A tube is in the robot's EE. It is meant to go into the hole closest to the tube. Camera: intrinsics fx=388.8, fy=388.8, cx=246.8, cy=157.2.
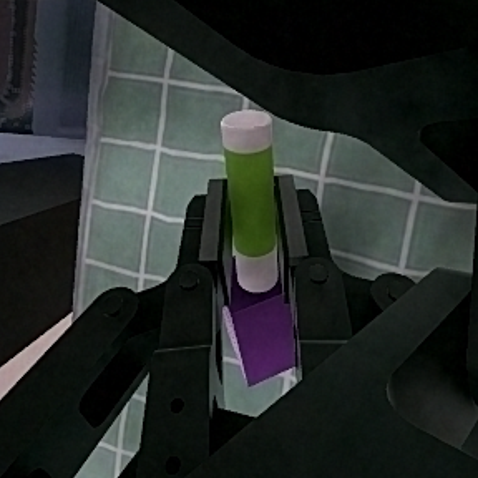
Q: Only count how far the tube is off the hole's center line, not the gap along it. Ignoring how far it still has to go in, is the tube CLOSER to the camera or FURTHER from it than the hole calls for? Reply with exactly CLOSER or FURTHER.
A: CLOSER

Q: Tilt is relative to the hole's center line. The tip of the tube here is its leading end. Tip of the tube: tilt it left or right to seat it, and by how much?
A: Right by 5°
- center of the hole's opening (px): (257,272)
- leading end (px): (257,278)
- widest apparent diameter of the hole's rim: 43 px
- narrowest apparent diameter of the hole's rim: 31 px
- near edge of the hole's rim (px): (260,288)
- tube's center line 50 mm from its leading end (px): (249,171)
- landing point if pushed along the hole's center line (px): (258,283)
